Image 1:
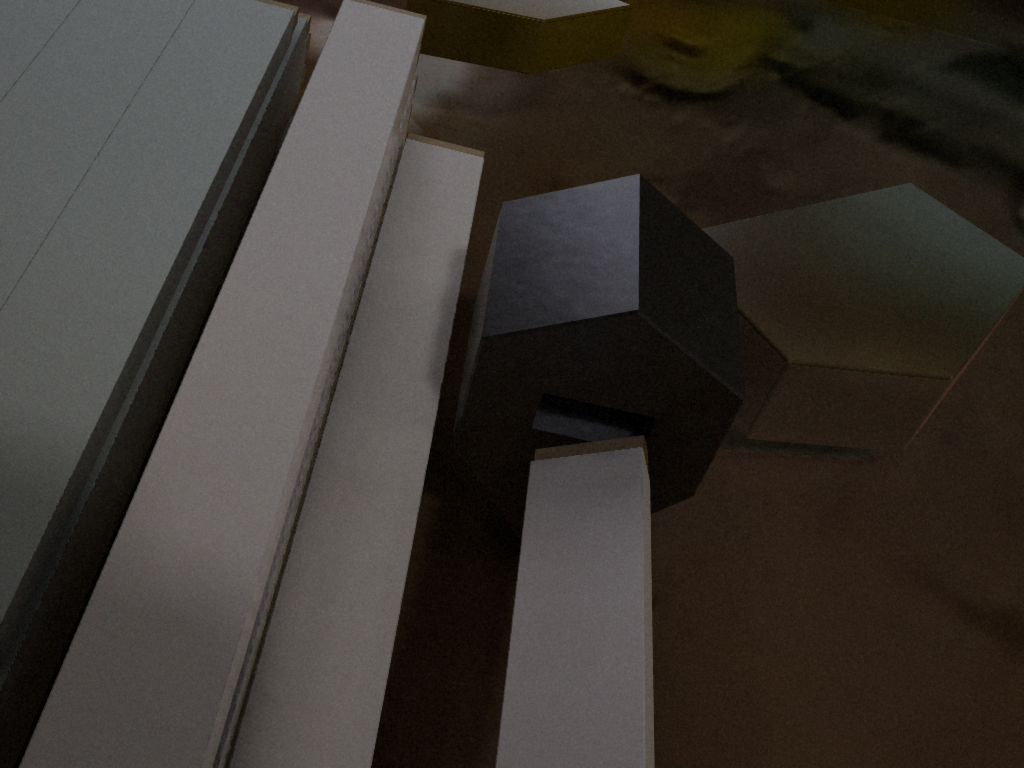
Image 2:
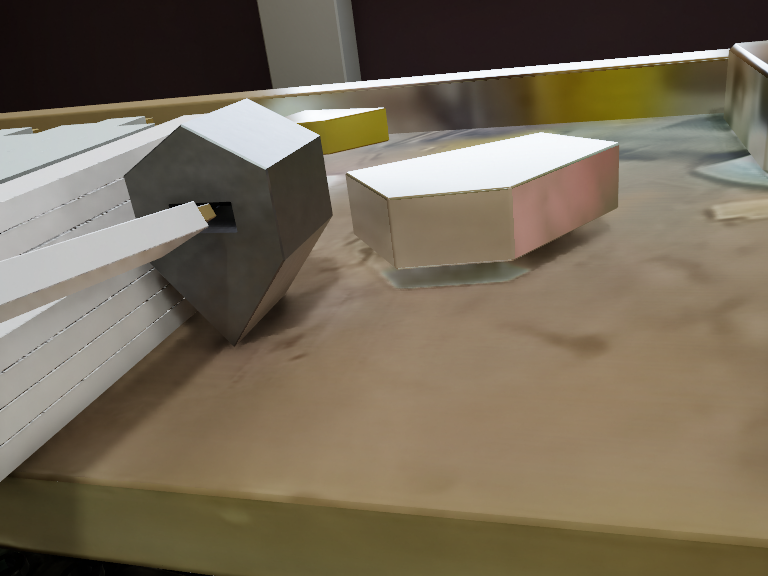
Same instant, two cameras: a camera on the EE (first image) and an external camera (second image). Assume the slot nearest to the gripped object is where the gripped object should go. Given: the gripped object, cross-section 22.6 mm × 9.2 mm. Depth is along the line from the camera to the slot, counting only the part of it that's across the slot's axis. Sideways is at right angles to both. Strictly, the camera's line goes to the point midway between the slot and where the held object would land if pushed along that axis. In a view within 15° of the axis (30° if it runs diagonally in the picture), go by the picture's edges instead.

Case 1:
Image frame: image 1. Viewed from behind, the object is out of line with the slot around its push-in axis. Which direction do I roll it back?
Clockwise
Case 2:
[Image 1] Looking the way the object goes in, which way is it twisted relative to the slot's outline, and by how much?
Counterclockwise, 27°
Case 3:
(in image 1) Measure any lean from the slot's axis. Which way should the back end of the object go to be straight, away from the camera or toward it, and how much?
Away from the camera, 8 degrees.
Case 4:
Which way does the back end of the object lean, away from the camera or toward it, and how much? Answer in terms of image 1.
Toward the camera, 8 degrees.
